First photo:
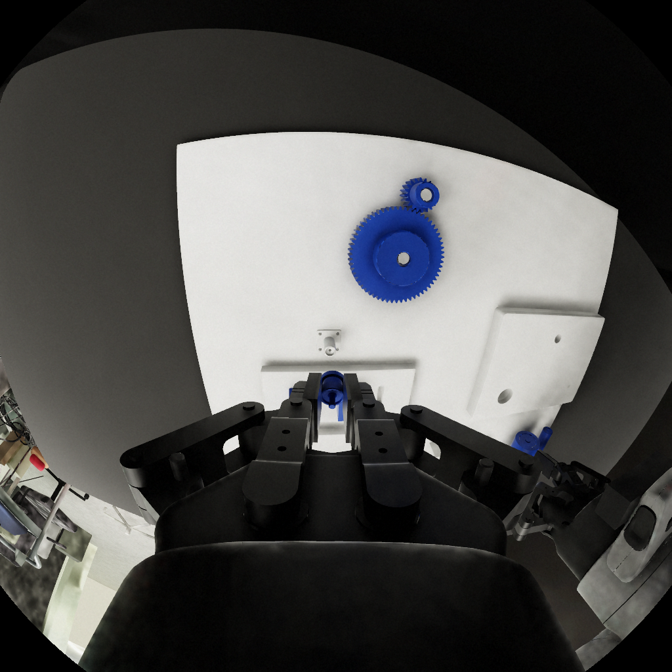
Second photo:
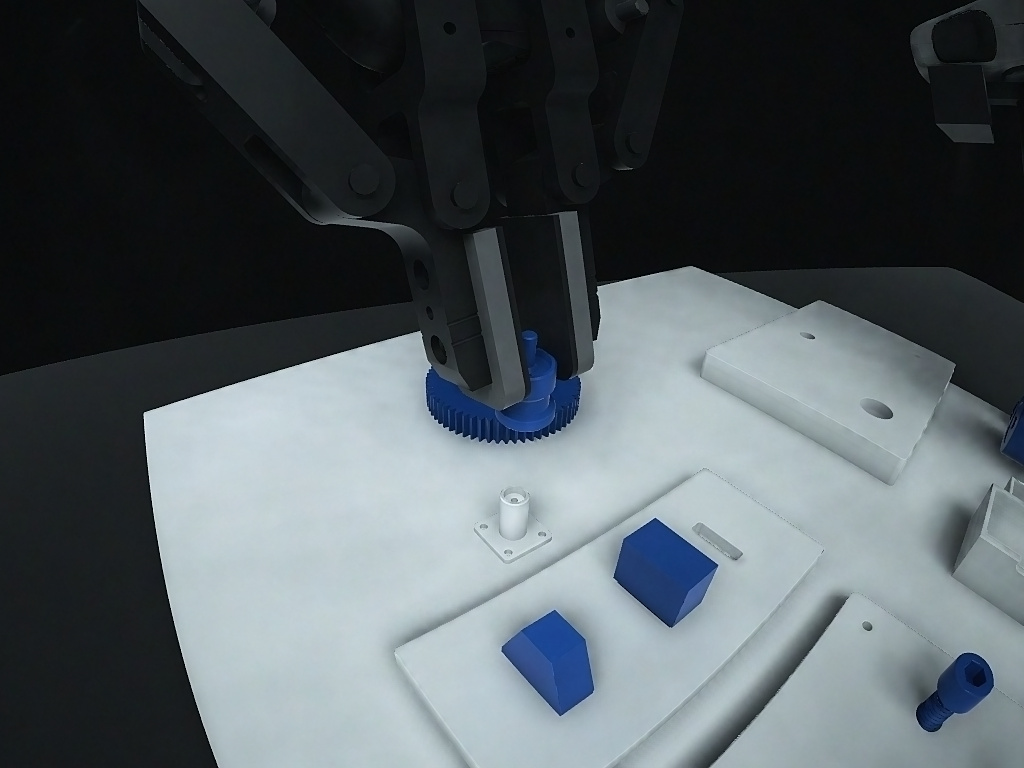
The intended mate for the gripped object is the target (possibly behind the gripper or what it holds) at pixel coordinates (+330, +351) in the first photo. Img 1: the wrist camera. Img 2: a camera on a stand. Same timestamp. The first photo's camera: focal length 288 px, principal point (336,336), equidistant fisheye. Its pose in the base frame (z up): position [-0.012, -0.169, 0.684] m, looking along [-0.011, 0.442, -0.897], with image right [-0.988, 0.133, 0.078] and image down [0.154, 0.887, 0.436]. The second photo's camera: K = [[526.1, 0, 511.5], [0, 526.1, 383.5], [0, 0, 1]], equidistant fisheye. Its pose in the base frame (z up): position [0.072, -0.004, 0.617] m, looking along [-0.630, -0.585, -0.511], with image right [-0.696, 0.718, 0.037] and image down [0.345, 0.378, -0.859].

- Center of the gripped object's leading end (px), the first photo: (332,379)
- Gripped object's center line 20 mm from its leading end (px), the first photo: (332,403)
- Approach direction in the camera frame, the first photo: [-0.08, -0.44, 0.90]
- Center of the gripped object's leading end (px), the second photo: (524,413)
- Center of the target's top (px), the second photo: (514,494)
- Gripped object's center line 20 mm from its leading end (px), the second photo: (528,343)
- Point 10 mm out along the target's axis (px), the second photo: (516,467)
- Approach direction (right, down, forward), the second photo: [-0.04, 0.86, 0.51]
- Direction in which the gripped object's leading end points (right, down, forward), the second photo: [-0.03, 0.79, 0.61]
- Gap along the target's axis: 29.0 mm
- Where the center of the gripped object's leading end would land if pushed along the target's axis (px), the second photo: (519,500)
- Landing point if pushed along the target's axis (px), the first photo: (329,355)
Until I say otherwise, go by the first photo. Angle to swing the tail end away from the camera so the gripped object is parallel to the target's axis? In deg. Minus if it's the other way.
-4
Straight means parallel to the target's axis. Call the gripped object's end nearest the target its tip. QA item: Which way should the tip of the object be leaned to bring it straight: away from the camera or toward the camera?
The tip should be leaned 4° away from the camera.
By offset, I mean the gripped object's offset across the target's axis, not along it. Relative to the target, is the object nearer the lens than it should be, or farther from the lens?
Farther
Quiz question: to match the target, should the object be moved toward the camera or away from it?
Toward it
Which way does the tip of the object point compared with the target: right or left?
Right
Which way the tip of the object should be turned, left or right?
It should be turned to the left.
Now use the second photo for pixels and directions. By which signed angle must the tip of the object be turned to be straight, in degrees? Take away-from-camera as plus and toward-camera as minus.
-7°
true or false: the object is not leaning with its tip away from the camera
false
